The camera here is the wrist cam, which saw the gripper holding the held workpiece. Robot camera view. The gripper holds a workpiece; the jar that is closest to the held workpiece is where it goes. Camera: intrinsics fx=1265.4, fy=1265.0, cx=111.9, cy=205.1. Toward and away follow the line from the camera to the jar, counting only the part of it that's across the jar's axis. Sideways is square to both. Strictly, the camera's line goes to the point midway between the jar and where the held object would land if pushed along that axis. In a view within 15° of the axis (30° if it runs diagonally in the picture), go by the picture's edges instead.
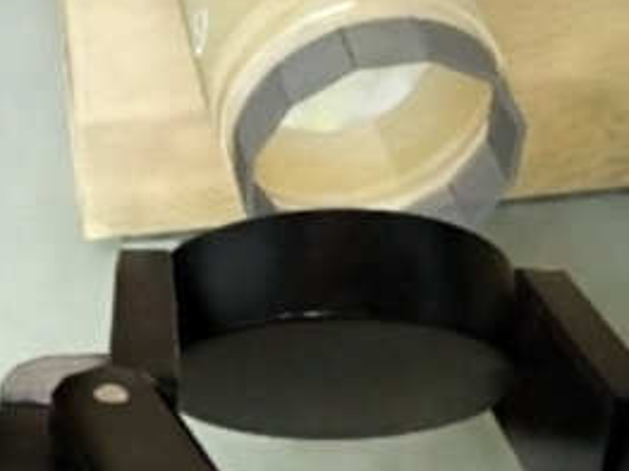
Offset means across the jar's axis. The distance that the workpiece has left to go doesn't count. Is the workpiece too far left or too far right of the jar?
left
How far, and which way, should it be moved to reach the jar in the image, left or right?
12.8 mm right
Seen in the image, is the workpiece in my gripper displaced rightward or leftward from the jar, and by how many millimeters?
Leftward, 12.8 mm
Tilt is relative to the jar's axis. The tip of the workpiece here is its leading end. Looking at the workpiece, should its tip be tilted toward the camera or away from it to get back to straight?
away
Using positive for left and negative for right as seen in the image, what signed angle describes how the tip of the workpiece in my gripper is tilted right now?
-14°
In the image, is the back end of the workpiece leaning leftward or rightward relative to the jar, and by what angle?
Leftward, 14°
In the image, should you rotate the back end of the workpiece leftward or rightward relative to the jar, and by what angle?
Rightward, 14°
